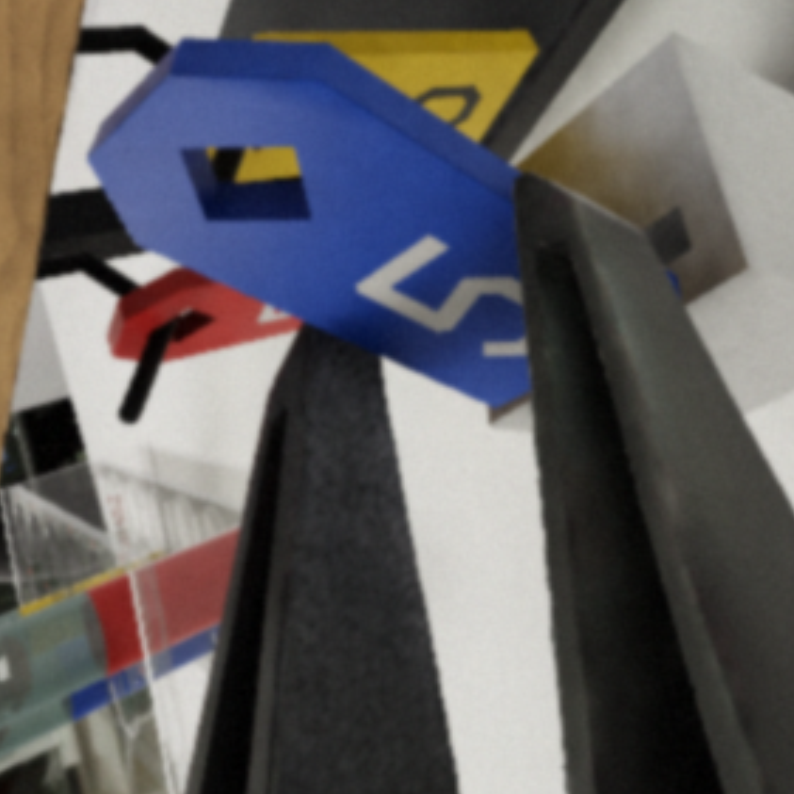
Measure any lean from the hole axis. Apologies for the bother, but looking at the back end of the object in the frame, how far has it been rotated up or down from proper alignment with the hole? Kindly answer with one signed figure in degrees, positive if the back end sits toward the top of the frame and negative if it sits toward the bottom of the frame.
+13°

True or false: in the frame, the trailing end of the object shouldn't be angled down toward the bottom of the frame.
False

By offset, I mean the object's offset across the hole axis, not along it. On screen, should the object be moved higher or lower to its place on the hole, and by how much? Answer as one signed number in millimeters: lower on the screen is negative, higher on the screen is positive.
+7.9 mm

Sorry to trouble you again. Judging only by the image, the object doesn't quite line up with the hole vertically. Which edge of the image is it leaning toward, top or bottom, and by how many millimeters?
Bottom, 7.9 mm

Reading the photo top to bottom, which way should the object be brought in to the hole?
Toward the top

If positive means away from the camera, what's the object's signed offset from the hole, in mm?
-5.3 mm

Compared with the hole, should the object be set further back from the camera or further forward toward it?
Further back
